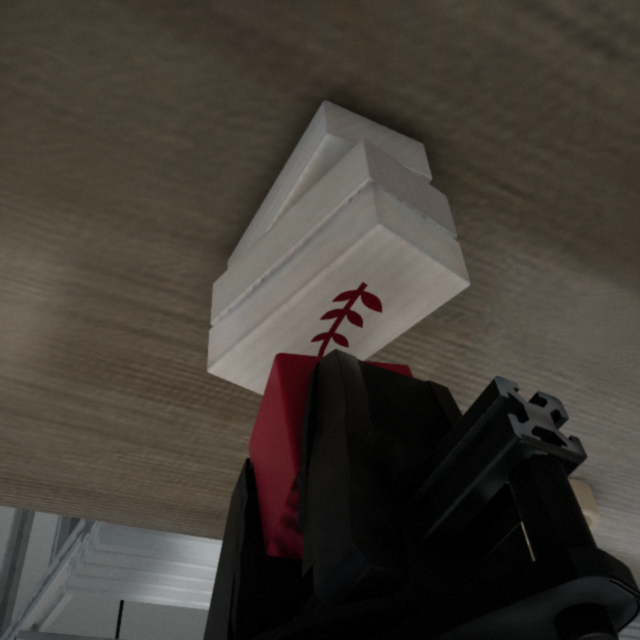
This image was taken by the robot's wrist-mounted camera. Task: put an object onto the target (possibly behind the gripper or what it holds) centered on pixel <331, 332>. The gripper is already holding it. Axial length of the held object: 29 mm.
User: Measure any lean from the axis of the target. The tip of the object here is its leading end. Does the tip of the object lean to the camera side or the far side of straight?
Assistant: It leans to the far side, by 9°.
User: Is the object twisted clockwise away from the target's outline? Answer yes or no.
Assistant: No
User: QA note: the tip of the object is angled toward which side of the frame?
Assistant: Left
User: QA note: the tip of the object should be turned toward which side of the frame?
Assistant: Right
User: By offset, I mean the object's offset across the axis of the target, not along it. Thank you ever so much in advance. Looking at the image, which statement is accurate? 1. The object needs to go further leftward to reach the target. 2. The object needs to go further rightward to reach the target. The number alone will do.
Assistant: 2
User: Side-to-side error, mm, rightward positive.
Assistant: -3 mm
